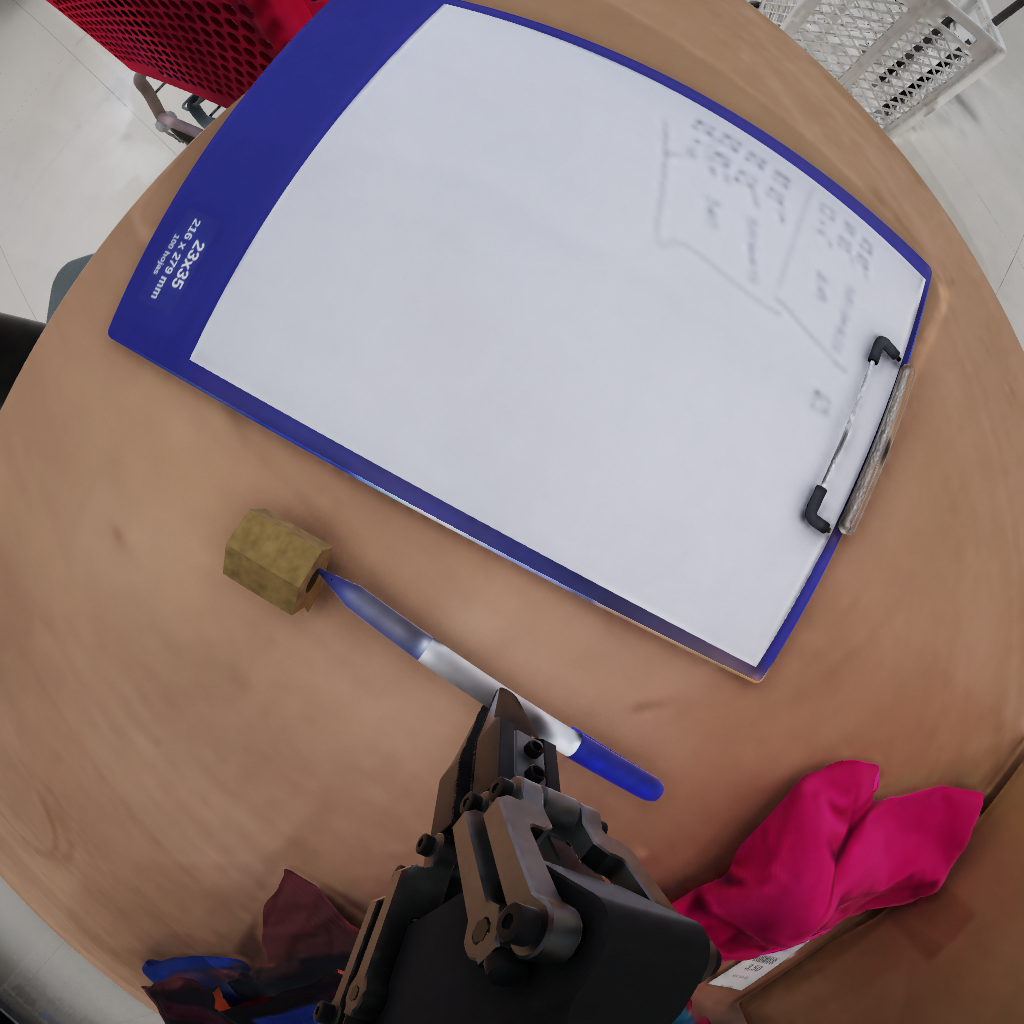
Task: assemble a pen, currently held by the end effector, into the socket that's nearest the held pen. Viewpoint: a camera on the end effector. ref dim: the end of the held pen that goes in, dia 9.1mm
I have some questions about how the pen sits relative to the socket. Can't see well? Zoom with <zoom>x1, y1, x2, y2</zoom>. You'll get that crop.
<zoom>270, 520, 380, 630</zoom>
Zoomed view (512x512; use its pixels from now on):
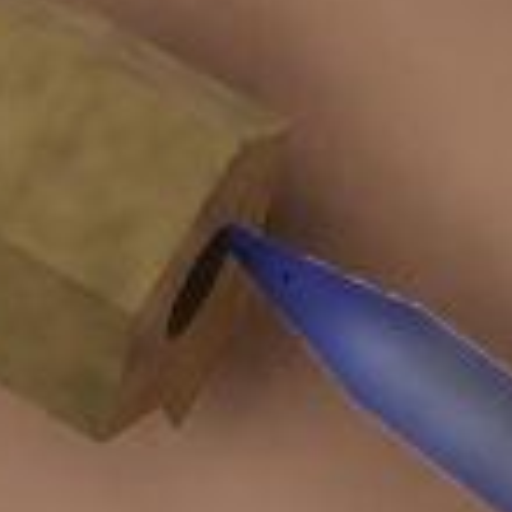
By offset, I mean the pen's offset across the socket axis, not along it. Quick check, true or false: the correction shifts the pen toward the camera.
False
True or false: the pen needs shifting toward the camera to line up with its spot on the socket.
False
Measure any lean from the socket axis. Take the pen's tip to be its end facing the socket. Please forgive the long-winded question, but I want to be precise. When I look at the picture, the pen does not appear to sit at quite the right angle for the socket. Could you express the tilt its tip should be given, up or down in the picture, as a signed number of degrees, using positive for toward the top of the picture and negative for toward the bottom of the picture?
-9°
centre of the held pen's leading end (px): [224, 229]
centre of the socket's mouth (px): [199, 282]
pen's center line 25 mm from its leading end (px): [482, 426]
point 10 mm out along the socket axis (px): [309, 343]
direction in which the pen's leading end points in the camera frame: [-0.81, -0.59, -0.04]
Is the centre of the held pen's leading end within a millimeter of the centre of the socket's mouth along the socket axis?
yes
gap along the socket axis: 0 mm
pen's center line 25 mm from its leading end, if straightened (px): [507, 384]
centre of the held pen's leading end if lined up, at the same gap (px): [204, 285]
